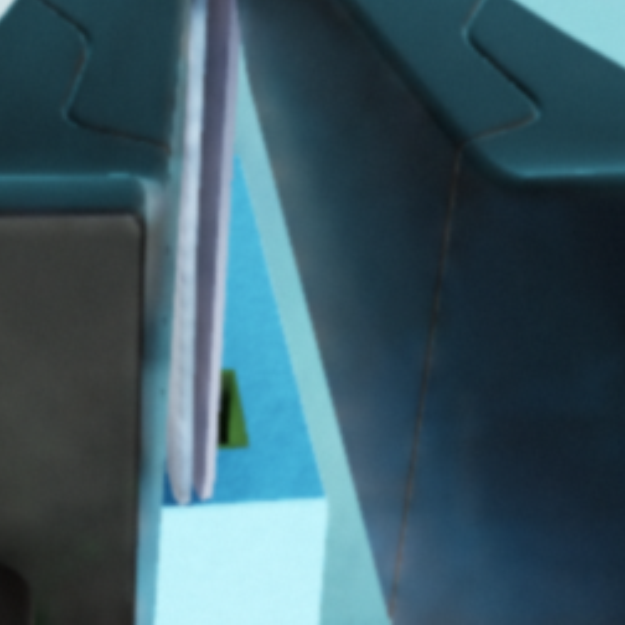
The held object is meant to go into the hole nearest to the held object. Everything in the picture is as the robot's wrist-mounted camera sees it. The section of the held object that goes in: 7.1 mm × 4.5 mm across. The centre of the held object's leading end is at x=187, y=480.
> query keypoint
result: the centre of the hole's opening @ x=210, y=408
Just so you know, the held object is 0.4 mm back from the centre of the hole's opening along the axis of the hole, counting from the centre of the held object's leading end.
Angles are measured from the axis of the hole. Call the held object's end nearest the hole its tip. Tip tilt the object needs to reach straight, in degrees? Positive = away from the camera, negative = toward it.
-4°
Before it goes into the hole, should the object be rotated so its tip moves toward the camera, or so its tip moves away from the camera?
It should be rotated so its tip moves toward the camera.
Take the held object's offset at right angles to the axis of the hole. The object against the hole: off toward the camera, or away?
toward the camera
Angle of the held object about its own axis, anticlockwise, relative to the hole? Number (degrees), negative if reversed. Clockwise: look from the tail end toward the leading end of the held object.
9
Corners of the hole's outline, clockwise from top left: x=177, y=376, x=231, y=373, x=244, y=442, x=186, y=445
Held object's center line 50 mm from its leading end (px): x=202, y=129
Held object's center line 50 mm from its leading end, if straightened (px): x=200, y=106
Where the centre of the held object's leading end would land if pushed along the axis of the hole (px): x=187, y=482
